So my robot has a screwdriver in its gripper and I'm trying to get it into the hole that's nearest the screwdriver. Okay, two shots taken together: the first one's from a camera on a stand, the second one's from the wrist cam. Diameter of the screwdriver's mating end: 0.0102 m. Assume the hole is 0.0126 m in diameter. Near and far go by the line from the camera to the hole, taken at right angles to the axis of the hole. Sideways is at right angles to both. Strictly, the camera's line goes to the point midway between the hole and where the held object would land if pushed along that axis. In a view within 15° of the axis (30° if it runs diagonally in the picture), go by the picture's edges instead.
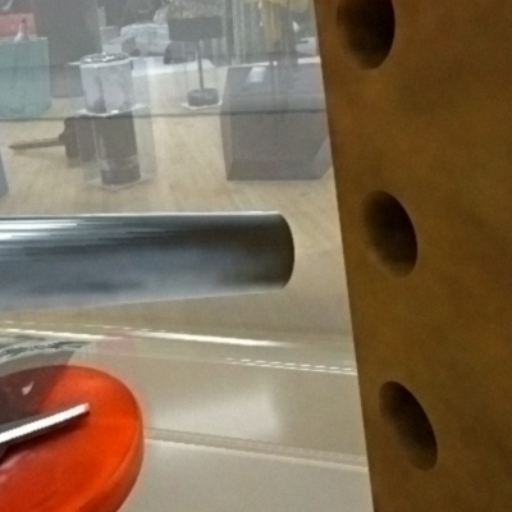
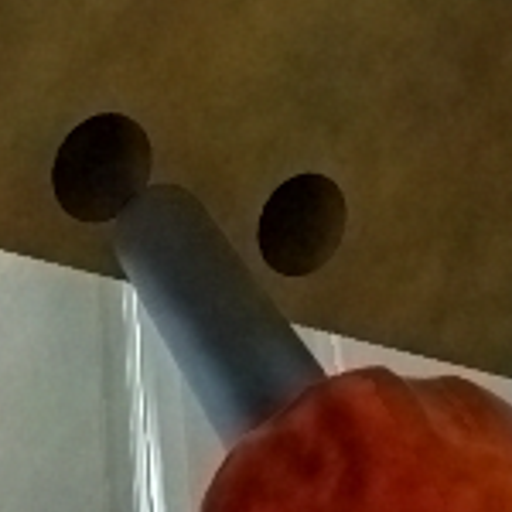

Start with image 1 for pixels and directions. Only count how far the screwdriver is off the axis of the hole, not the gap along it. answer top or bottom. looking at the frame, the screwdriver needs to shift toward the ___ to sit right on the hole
bottom
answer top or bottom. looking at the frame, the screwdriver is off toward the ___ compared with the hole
top
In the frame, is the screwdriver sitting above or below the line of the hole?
Above
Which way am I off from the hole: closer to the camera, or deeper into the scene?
Closer to the camera.
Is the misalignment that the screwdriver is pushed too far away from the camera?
No
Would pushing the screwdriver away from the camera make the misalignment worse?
No
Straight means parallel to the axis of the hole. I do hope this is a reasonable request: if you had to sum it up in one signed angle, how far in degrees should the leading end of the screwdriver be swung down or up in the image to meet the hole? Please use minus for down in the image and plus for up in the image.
+11°
